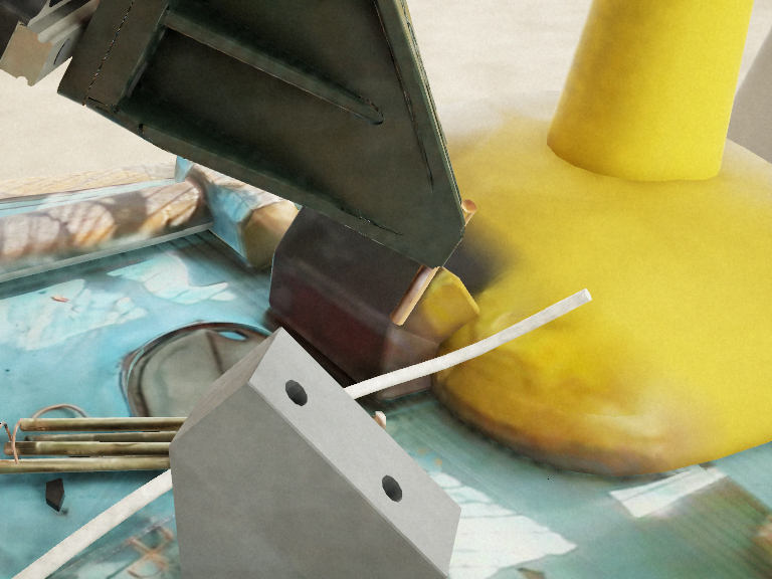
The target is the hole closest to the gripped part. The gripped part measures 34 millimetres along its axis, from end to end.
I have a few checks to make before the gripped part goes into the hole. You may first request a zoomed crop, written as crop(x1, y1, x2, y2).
crop(190, 210, 450, 470)
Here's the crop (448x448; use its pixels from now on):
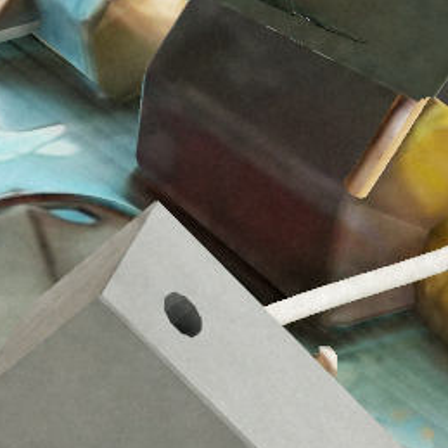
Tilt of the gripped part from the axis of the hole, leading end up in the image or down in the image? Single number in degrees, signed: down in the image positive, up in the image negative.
+17
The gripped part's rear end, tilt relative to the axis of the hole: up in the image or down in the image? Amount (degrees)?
Up, 17°
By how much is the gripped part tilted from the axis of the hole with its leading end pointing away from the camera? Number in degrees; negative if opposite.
+2
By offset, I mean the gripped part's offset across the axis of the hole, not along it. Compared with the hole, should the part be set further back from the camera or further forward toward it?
Further forward
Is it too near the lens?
No
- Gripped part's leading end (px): (354, 190)
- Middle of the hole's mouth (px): (183, 314)
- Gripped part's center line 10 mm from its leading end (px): (391, 132)
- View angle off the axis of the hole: 59°
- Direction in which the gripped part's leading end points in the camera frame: [-0.48, 0.77, 0.41]
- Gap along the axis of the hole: 28 mm
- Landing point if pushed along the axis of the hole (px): (209, 304)
